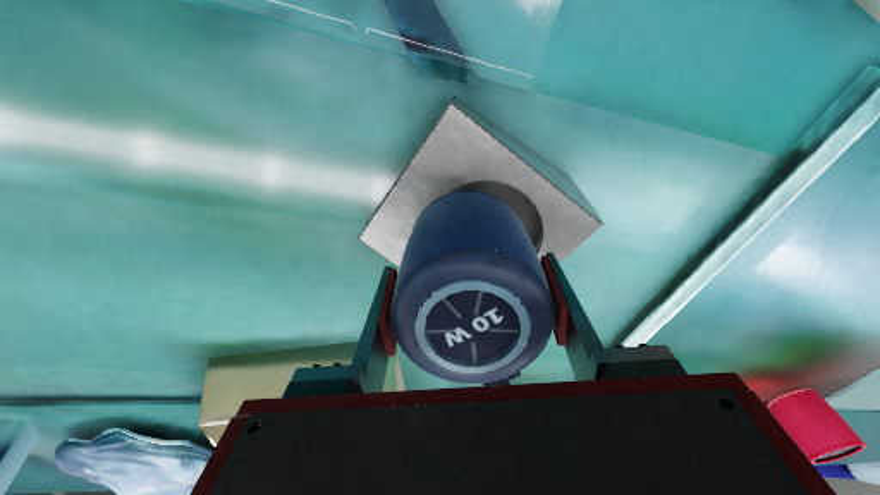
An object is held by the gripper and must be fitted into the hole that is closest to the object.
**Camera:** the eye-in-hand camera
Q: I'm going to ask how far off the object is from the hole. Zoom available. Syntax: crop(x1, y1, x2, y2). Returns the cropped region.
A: crop(300, 150, 570, 420)
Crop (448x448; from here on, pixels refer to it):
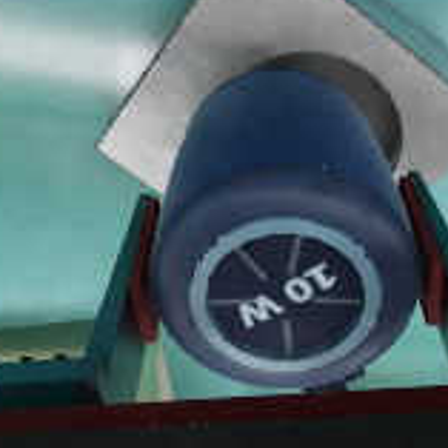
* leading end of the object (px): [276, 156]
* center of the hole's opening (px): [307, 141]
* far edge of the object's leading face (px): [261, 234]
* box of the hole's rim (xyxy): [217, 52, 402, 220]
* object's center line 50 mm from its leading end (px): [280, 222]
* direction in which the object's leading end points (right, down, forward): [0.04, -0.44, 0.90]
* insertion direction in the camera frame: [0.18, -0.45, 0.87]
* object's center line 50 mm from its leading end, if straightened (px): [258, 224]
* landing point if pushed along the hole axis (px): [280, 141]
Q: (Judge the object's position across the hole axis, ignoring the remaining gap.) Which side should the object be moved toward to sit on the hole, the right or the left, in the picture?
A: right
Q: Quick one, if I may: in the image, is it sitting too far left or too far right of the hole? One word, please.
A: left
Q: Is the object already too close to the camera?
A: No
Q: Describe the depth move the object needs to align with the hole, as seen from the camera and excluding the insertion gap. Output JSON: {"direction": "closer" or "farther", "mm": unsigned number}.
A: {"direction": "closer", "mm": 2.5}
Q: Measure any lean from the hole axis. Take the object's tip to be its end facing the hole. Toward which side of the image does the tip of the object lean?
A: Left
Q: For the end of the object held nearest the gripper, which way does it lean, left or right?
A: right
